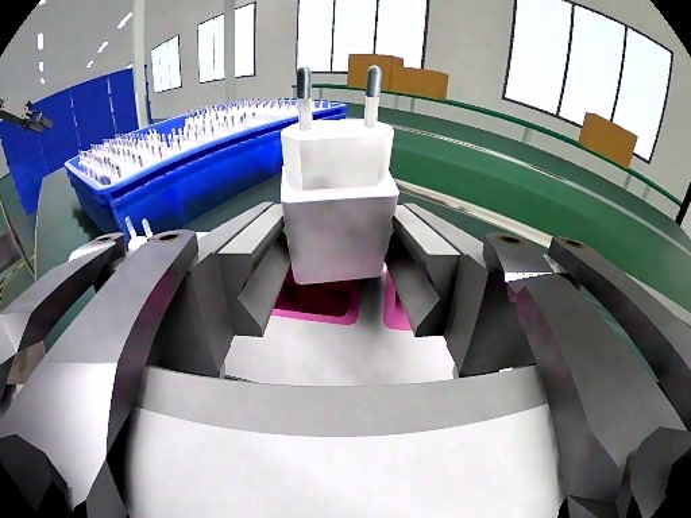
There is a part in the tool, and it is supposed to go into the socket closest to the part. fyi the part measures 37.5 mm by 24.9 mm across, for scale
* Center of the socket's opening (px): (304, 282)
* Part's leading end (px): (336, 259)
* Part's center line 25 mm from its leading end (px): (336, 215)
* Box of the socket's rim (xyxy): [254, 251, 354, 317]
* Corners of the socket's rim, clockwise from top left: (270, 251), (354, 258), (346, 317), (254, 305)
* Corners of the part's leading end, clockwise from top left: (293, 242), (371, 236), (384, 277), (294, 286)
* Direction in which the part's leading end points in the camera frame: [-0.03, 0.65, 0.76]
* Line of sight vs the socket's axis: 30°
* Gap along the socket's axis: 0.0079 m
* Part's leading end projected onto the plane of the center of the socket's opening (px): (337, 268)
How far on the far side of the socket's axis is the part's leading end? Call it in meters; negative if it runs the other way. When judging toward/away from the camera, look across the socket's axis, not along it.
0.0030
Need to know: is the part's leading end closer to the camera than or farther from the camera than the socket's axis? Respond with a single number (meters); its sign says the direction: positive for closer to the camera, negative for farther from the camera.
-0.0030
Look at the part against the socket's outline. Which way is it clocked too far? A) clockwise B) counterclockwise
B
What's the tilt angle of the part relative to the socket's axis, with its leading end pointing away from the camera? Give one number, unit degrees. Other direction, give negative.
-7
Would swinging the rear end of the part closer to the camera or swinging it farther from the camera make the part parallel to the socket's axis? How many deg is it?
7° closer
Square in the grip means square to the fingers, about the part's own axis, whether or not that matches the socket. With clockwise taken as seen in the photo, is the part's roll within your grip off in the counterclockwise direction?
Yes
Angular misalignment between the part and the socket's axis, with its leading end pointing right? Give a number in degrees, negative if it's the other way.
-6
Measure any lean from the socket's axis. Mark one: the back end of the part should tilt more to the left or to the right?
left
